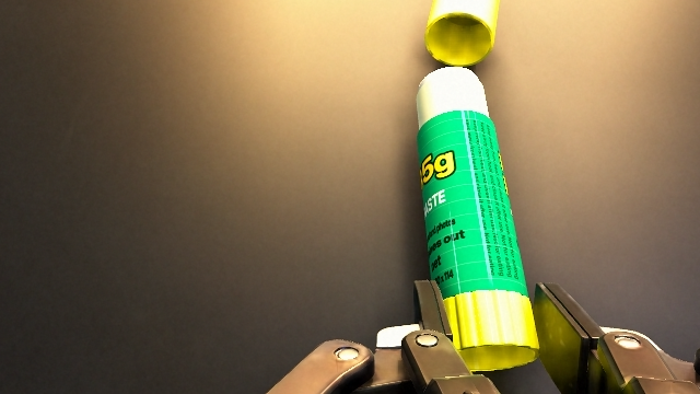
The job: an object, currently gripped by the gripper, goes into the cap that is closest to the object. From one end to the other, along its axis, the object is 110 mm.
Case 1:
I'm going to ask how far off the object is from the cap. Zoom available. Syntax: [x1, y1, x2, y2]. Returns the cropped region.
[200, 0, 540, 340]
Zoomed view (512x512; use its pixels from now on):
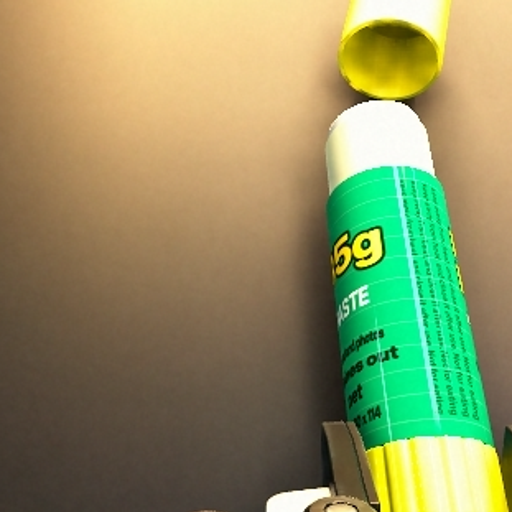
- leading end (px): [373, 132]
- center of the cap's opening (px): [388, 61]
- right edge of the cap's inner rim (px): [437, 69]
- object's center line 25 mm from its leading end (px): [384, 204]
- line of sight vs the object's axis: 48°
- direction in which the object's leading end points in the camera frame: [-0.01, -0.85, 0.53]

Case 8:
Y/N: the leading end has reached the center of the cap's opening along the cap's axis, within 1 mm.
no
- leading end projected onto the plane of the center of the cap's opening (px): [388, 59]

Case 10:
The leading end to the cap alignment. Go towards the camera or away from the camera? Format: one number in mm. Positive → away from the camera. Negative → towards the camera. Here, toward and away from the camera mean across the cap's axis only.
+1

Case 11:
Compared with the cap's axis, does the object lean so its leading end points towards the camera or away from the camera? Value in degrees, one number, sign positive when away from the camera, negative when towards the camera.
-1

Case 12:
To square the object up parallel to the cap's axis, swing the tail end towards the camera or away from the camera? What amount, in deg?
1° towards

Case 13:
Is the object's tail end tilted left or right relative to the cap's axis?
right

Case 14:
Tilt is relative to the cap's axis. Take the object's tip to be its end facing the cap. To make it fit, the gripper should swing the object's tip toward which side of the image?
Right
